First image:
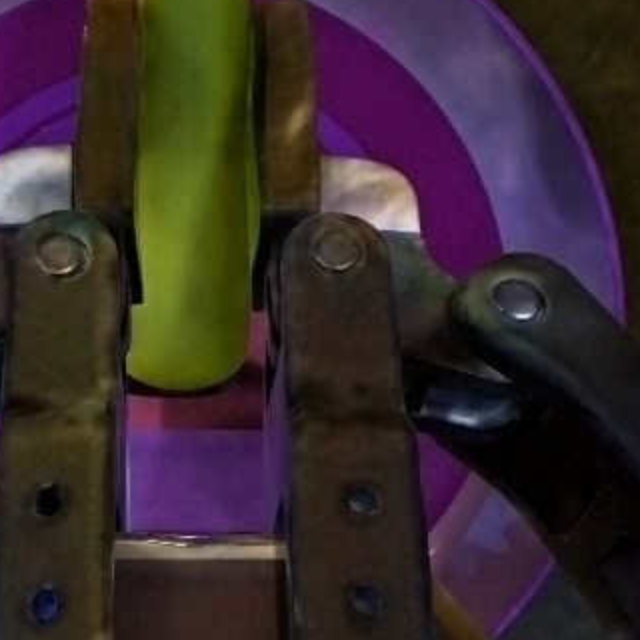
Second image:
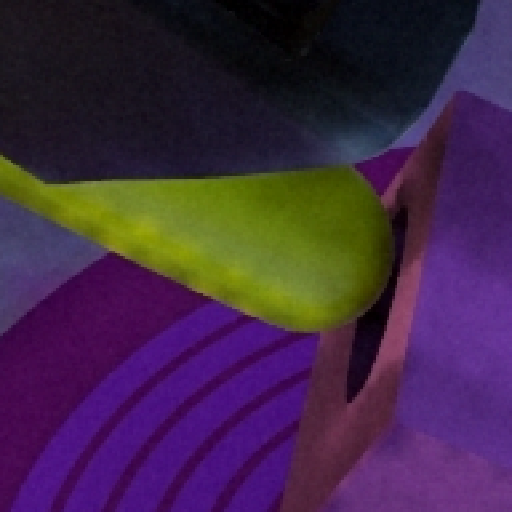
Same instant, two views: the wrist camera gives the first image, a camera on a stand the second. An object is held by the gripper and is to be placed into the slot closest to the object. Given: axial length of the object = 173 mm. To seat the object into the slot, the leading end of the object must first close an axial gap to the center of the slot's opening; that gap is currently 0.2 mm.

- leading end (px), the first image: (178, 385)
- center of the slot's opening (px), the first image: (167, 373)
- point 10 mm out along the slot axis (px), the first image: (168, 332)
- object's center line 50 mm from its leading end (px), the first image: (190, 143)
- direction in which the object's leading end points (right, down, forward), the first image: [-0.04, 0.77, 0.63]
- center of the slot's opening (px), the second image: (377, 301)
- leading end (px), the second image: (389, 273)
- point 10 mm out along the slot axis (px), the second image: (291, 265)
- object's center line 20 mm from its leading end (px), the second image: (215, 198)
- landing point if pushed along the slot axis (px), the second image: (390, 274)
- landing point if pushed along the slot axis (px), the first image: (178, 385)
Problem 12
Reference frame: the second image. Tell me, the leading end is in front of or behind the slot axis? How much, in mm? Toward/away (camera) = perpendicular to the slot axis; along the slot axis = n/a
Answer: in front, 0.8 mm
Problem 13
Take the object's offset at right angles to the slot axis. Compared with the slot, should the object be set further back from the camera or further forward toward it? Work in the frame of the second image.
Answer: Further back
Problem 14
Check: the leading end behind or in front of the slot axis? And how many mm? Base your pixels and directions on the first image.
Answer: in front, 2.8 mm
